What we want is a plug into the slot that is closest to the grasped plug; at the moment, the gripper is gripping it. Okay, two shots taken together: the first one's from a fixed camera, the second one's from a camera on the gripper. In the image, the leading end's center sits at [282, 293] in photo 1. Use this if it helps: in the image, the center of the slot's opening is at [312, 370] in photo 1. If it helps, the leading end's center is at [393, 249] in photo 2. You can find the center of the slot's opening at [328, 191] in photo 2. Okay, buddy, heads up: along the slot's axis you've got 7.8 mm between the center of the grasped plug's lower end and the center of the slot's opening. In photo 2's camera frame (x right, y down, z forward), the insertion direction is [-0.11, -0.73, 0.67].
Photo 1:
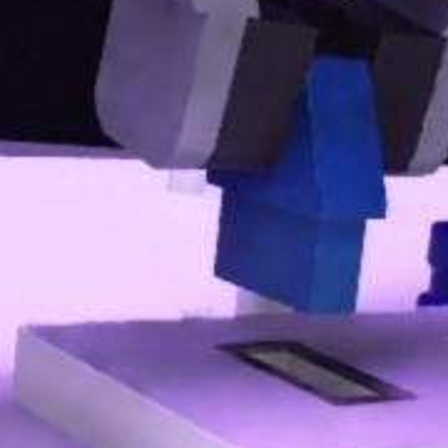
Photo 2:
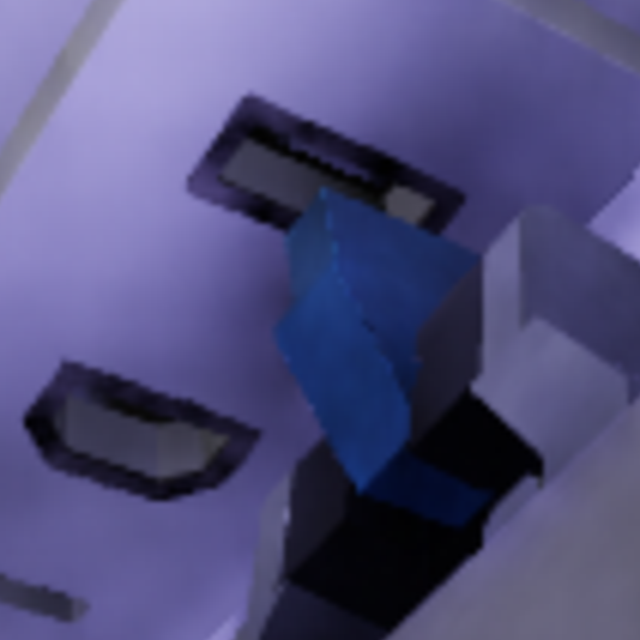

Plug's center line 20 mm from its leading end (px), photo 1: [302, 116]
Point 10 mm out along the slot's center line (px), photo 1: [323, 283]
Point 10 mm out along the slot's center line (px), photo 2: [339, 263]
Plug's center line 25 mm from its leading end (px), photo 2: [437, 460]
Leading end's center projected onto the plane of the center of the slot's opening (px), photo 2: [382, 194]
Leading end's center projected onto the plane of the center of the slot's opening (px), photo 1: [273, 360]
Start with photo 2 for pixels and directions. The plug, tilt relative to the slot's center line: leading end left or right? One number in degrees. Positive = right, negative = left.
-1
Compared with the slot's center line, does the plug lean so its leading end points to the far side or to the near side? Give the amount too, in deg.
Near side, 1°
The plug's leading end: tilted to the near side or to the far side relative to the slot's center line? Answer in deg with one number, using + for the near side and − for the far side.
1
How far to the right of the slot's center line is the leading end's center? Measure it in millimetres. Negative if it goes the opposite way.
4.8
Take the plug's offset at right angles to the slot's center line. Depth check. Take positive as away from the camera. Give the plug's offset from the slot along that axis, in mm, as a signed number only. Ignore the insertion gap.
+1.4
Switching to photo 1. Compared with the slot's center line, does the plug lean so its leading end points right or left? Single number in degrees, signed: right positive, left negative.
1
